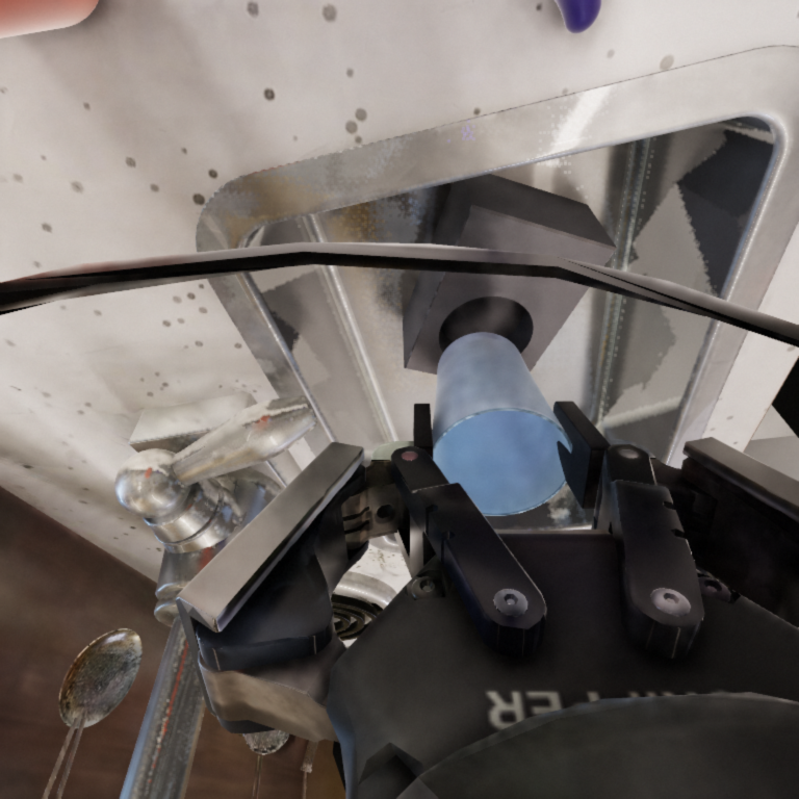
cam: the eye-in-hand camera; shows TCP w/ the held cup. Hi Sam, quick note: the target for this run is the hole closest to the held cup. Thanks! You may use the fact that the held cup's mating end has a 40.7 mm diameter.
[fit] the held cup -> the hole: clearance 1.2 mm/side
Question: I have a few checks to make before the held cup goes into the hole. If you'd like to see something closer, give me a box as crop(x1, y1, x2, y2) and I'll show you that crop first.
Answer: crop(320, 180, 700, 560)
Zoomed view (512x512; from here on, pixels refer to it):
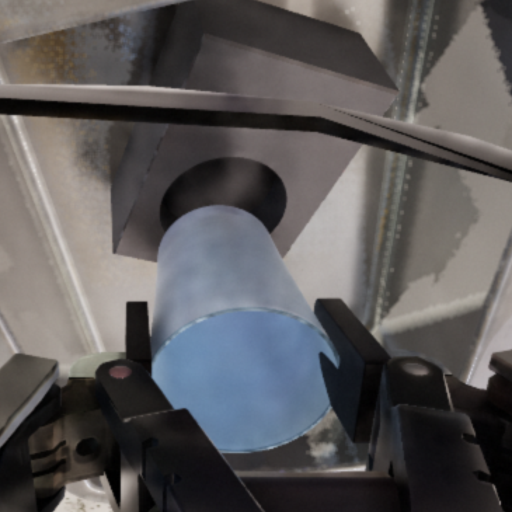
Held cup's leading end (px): (214, 255)
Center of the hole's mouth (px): (222, 209)
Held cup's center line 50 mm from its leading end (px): (233, 346)
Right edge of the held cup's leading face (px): (271, 242)
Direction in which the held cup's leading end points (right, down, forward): [0.04, -0.55, 0.83]
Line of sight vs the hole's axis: 41°
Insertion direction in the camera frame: [-0.02, -0.73, 0.68]

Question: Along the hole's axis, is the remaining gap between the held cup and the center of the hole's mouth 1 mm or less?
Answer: No
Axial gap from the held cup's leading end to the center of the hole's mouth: 11.2 mm
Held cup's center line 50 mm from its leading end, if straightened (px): (238, 375)
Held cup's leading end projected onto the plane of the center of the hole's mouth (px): (210, 233)

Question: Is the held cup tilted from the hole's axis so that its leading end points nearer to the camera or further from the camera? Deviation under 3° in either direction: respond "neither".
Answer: Further

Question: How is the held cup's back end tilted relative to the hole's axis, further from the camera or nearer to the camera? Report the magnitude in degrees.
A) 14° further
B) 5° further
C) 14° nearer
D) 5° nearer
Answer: C

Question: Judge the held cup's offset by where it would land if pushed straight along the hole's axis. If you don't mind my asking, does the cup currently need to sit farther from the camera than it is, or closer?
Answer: closer

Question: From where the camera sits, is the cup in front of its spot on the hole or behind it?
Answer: behind
